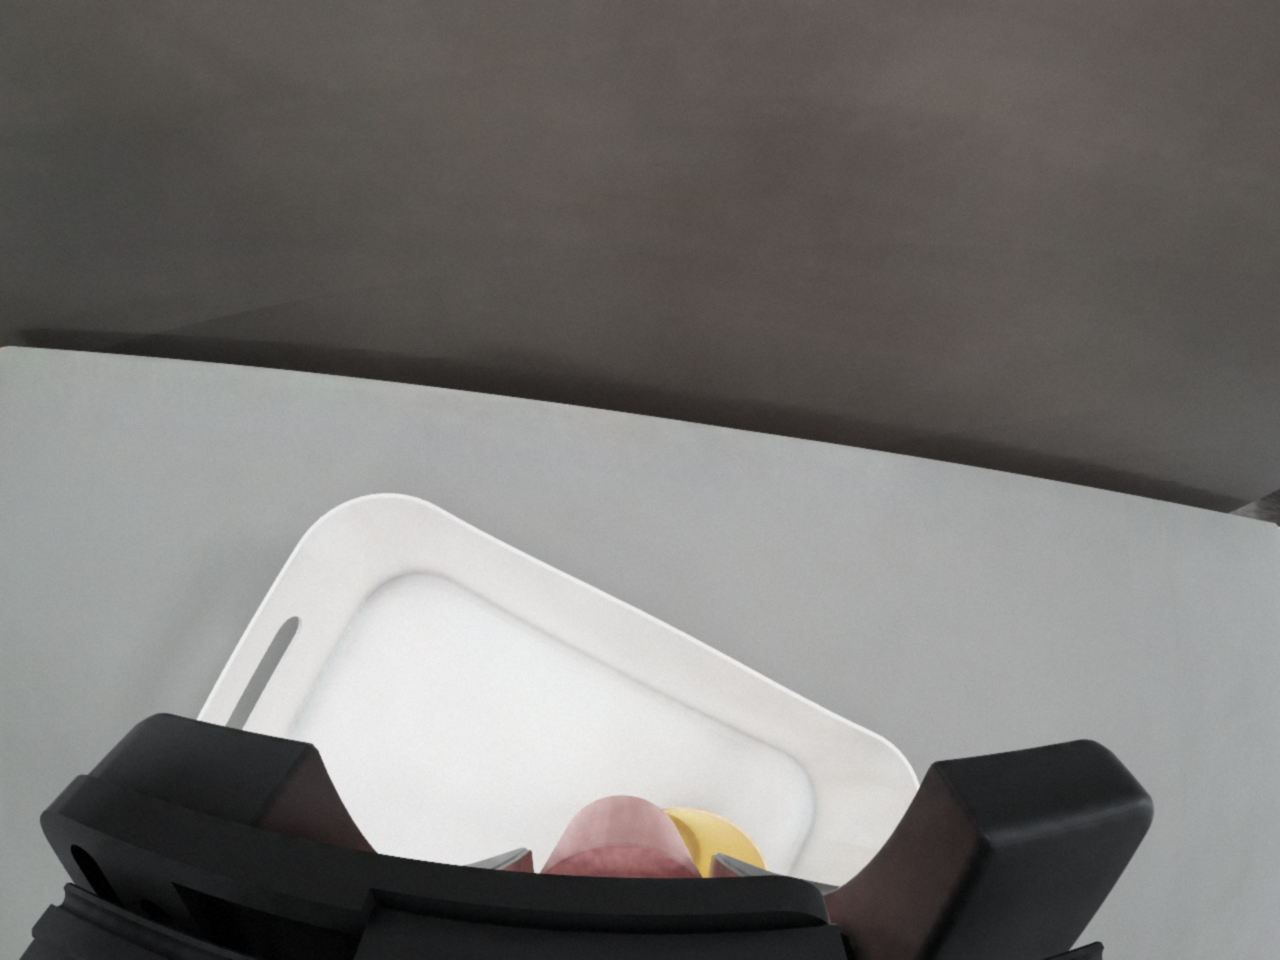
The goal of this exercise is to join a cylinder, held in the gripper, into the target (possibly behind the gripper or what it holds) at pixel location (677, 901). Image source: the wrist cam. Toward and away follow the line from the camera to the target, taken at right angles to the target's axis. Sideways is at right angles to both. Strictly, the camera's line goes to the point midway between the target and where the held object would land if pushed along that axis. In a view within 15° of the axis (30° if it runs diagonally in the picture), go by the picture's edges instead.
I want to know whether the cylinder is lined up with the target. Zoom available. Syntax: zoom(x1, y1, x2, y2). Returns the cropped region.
zoom(390, 390, 960, 960)
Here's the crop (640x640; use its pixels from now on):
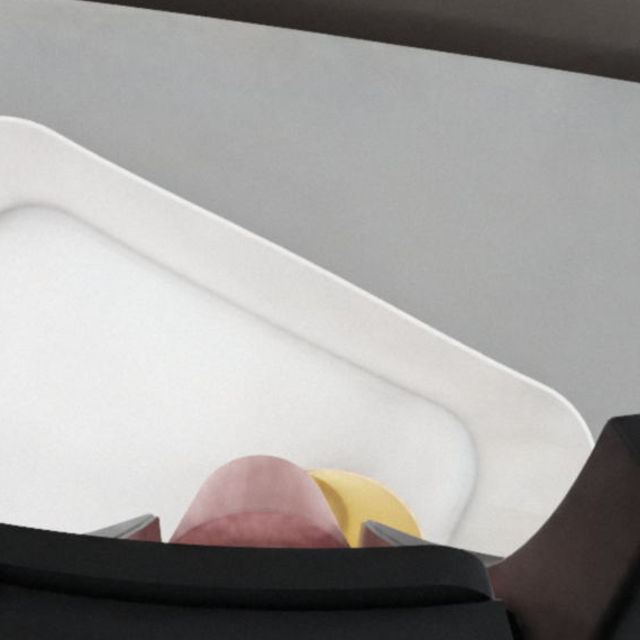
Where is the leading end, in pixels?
(260, 518)
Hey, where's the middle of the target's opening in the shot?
(322, 573)
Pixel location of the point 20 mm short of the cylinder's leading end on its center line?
(259, 531)
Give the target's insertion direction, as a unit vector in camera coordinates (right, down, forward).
[-0.15, 0.35, 0.92]
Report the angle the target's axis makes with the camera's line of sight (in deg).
20.0
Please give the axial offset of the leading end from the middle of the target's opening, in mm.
6.6
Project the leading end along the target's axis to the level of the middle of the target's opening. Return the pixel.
(257, 514)
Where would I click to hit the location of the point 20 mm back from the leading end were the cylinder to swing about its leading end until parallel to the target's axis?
(268, 531)
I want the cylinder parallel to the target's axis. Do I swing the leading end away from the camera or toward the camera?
Toward
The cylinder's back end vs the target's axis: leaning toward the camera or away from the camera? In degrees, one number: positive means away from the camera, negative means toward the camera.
-4.6
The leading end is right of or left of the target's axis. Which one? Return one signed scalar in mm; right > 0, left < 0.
-6.4
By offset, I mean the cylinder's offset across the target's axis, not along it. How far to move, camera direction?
30.9 mm away from the camera.
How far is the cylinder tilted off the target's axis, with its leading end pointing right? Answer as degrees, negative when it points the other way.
5.7
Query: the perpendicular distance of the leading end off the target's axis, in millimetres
31.6
